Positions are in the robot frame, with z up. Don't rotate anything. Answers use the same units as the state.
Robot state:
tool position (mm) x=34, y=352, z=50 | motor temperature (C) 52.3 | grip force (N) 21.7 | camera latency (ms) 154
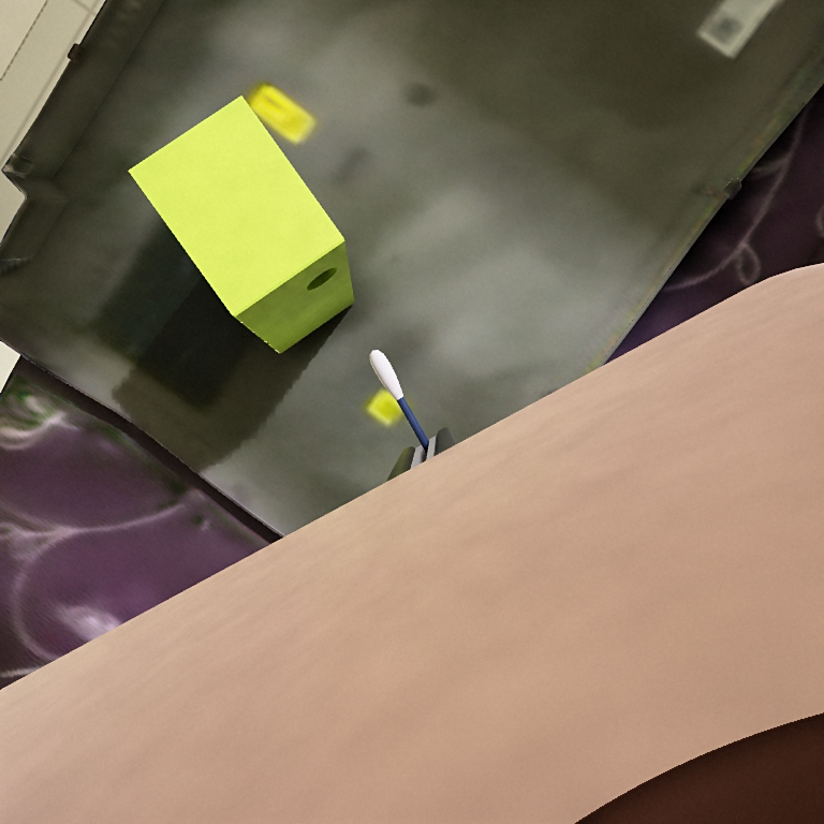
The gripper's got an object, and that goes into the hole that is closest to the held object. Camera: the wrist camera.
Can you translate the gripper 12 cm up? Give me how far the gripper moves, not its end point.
x=0, y=0, z=120
